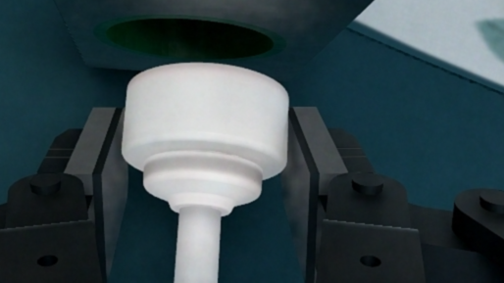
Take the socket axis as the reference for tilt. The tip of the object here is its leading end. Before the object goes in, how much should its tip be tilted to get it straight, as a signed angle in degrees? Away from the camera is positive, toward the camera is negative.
-13°

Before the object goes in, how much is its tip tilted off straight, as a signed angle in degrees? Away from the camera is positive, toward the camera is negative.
+13°

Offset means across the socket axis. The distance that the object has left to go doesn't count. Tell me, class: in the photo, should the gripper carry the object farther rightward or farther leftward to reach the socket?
It should carry it farther leftward.
